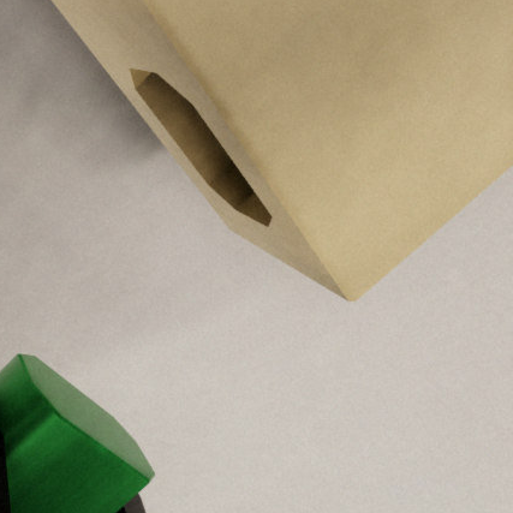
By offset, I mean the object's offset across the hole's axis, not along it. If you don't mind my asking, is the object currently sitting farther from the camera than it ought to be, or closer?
closer

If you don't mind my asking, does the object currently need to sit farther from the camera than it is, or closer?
farther

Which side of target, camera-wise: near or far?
Near.

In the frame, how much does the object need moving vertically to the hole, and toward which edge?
13 mm, toward the top edge

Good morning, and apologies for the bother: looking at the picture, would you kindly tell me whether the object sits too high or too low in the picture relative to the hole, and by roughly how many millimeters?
Too low, by 13 mm

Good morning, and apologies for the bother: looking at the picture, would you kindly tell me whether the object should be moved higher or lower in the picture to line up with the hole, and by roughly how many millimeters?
Higher, by 13 mm
